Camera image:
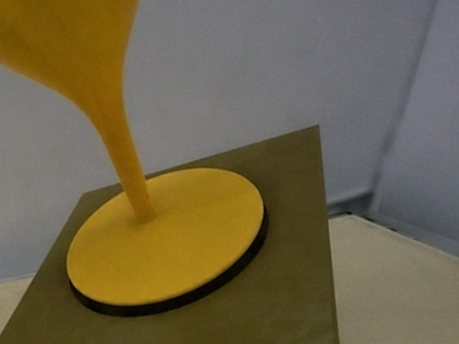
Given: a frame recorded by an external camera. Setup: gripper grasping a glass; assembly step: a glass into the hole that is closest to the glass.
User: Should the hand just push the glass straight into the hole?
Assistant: No. Tilt the glass's rear end 4° away from the camera, pivoting on its leading end. Then guide it straight in.
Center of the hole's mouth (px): (155,242)
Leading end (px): (153,233)
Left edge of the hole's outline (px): (69,279)
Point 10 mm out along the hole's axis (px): (147,223)
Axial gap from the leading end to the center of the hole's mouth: 4.4 mm
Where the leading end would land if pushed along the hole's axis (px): (156,241)
